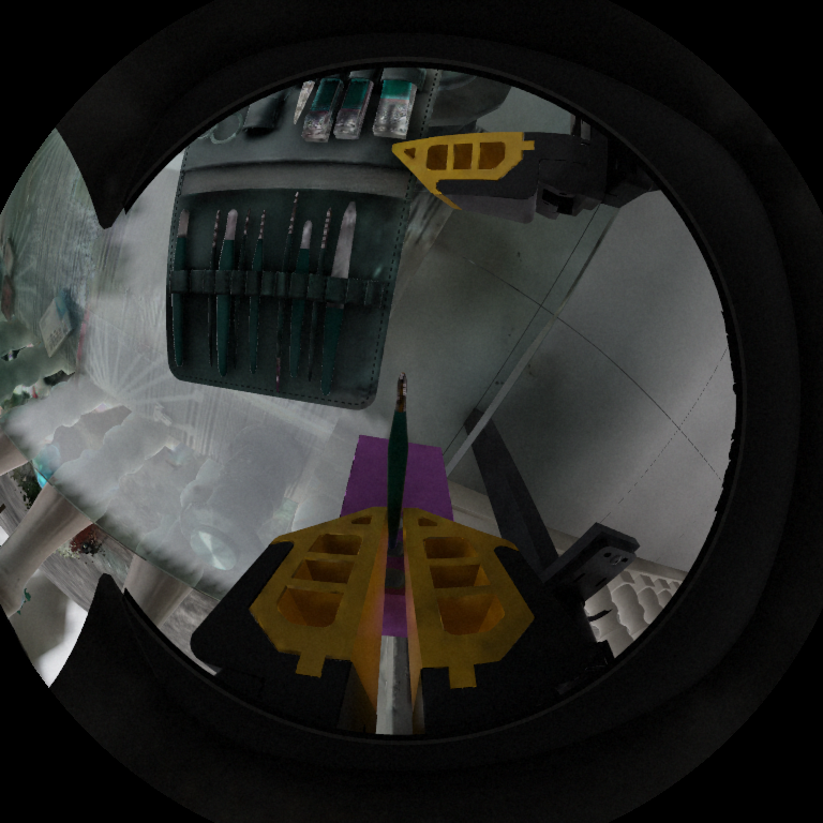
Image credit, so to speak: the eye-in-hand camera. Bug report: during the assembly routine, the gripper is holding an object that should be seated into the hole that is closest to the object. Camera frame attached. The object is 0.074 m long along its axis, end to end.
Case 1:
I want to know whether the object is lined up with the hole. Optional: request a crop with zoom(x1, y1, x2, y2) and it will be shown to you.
zoom(330, 490, 440, 600)
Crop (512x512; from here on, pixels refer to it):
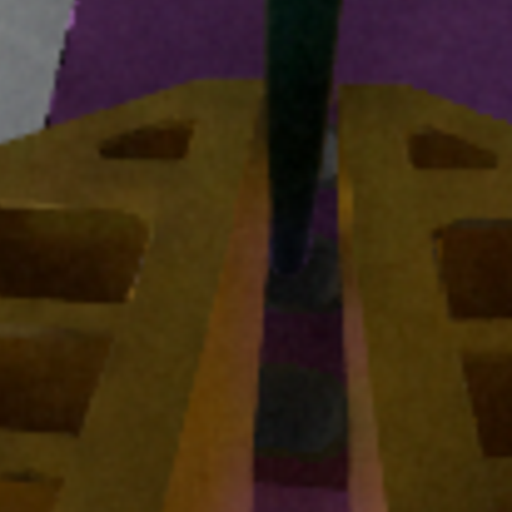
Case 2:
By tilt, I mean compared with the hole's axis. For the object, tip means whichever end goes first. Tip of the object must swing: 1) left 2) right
1
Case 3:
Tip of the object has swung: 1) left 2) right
2
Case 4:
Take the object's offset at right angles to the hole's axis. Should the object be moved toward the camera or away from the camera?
away from the camera
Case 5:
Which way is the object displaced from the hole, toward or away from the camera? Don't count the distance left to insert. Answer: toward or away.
toward
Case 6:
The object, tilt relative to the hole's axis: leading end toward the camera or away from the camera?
away
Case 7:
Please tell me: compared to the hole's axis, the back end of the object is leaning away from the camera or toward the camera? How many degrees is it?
14° toward
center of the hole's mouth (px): (287, 269)
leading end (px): (287, 270)
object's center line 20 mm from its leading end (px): (295, 143)
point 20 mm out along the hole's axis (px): (329, 99)
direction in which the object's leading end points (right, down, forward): [-0.08, 0.78, 0.63]
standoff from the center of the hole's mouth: 0.22 cm
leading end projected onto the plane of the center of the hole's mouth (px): (283, 286)
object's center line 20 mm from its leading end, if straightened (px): (331, 95)
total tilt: 15°
